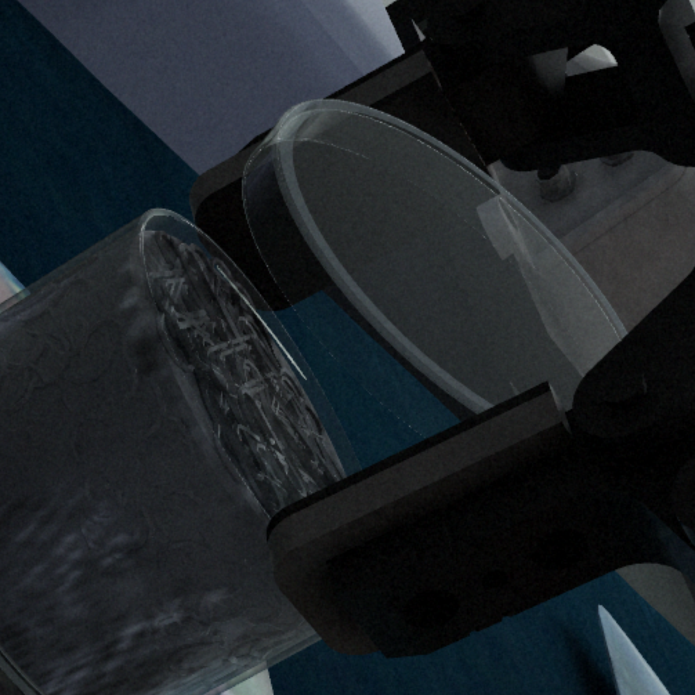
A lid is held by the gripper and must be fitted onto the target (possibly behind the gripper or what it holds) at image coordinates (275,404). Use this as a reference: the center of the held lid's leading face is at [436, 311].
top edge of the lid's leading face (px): [271, 140]
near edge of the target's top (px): [219, 437]
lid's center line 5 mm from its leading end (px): [462, 283]
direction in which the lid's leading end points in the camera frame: [-0.59, 0.61, 0.53]
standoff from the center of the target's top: 23.7 mm
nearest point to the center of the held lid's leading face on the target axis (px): [435, 310]
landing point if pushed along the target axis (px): [276, 405]
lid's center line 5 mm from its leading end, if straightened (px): [471, 290]

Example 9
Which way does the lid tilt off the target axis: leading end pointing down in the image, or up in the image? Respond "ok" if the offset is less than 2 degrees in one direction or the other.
down

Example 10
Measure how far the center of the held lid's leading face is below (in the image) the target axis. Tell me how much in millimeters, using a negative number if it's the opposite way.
0.1

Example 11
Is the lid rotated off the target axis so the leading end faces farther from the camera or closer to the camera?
farther
